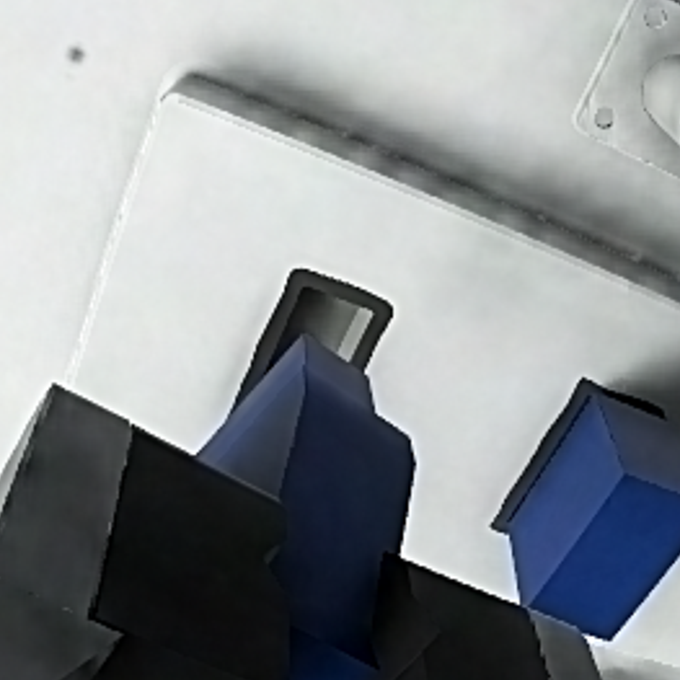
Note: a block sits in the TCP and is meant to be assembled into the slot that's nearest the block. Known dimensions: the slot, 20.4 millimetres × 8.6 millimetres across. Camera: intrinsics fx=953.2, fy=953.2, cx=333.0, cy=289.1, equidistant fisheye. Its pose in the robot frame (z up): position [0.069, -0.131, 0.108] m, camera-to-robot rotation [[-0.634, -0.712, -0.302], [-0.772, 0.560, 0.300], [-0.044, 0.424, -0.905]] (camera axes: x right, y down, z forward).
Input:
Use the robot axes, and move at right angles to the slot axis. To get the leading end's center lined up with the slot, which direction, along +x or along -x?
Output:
-x

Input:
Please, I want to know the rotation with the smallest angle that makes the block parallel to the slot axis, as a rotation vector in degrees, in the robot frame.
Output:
[-5, 3, 0]

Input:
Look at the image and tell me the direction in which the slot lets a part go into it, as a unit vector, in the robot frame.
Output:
[0.00, 0.00, -1.00]

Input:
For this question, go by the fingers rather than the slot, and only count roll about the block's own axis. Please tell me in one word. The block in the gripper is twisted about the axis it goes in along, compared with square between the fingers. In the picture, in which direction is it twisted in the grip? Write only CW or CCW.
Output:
CW

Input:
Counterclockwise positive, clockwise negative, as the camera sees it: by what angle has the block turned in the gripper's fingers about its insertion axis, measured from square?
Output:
-6.7°

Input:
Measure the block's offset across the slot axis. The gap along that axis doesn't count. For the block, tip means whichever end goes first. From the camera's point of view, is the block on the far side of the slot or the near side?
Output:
The near side

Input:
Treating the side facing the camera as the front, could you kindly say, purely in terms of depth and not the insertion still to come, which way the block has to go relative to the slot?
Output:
Toward the back

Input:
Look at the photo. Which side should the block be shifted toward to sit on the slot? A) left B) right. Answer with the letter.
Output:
B

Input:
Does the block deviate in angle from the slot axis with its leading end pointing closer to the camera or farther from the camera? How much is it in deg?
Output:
1.8° farther

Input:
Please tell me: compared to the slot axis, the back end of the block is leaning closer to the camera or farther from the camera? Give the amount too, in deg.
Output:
1.8° closer

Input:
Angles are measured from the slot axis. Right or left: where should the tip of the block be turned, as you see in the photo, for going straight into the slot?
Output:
right

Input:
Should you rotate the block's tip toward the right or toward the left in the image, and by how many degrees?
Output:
Toward the right, 5.8°

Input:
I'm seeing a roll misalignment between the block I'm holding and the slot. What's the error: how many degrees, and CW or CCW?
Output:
16.9° CW

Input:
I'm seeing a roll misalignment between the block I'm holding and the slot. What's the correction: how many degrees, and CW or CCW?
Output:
16.9° CCW
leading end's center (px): (264, 435)
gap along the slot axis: 29 mm
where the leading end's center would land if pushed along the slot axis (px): (293, 285)
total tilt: 6.1°
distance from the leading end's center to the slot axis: 11 mm
